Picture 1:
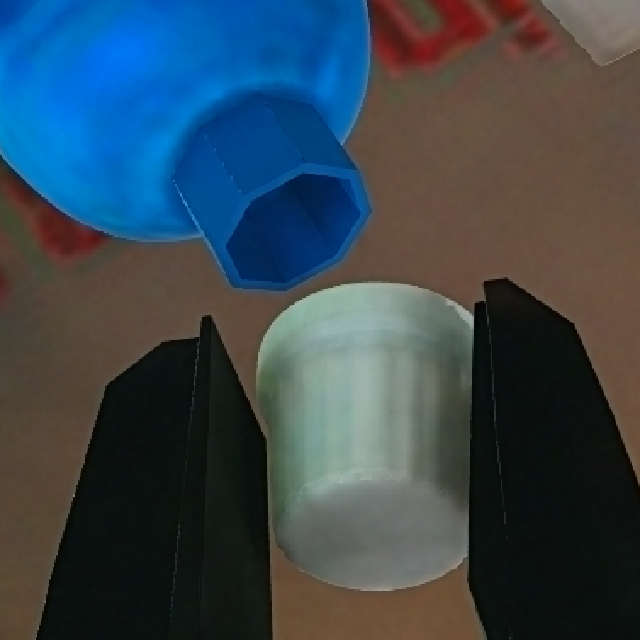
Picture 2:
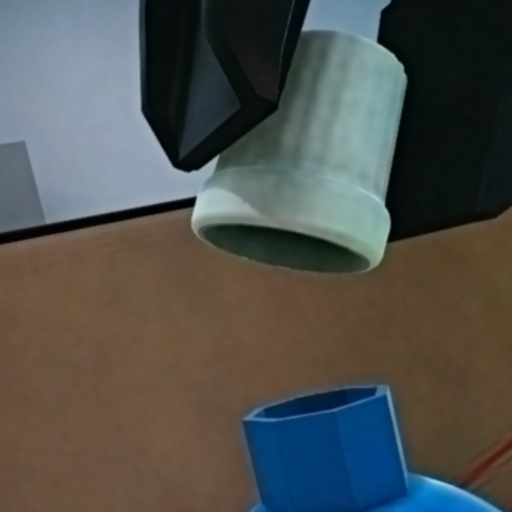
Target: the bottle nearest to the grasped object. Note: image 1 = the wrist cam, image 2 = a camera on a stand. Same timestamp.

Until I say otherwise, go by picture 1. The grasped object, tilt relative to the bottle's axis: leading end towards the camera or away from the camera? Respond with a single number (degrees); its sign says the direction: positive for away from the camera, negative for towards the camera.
14
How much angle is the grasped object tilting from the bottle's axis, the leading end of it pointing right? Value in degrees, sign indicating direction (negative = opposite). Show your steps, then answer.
Leading end at (376, 359)
20 mm back along its center line: (375, 507)
If it were straight, that would be at (464, 497)
The difference has a component of 79.5 px left
At about 9.84 px/mm, that's 79.5 / 9.84 = 8.1 mm
Its tail end leans asin(8.1 / 20) = 24° that way, so its leading end points right
=> 24
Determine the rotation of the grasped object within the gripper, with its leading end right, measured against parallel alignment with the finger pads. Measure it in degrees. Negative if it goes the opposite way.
0
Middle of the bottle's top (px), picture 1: (294, 229)
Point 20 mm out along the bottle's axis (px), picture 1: (371, 349)
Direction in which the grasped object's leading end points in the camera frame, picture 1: [0.01, -0.75, 0.66]
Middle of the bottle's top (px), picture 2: (314, 402)
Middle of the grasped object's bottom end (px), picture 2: (280, 250)
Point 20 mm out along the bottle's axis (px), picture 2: (282, 261)
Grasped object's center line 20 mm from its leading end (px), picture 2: (318, 102)
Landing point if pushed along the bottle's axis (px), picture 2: (315, 402)
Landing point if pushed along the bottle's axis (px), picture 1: (293, 230)
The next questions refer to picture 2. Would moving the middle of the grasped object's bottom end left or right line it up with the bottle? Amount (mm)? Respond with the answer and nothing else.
Left, 0.1 mm
